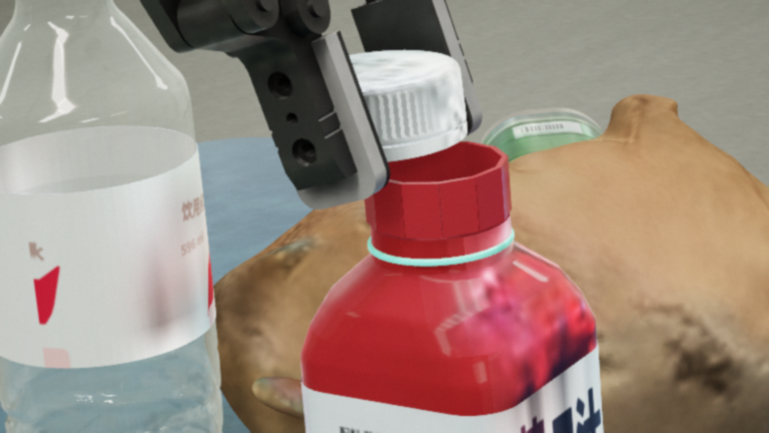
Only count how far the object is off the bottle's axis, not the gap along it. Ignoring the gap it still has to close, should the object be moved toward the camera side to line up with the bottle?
Yes
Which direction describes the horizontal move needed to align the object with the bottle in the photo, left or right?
Right
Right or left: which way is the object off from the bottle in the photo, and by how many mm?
Left, 12 mm
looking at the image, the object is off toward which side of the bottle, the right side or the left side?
the left side
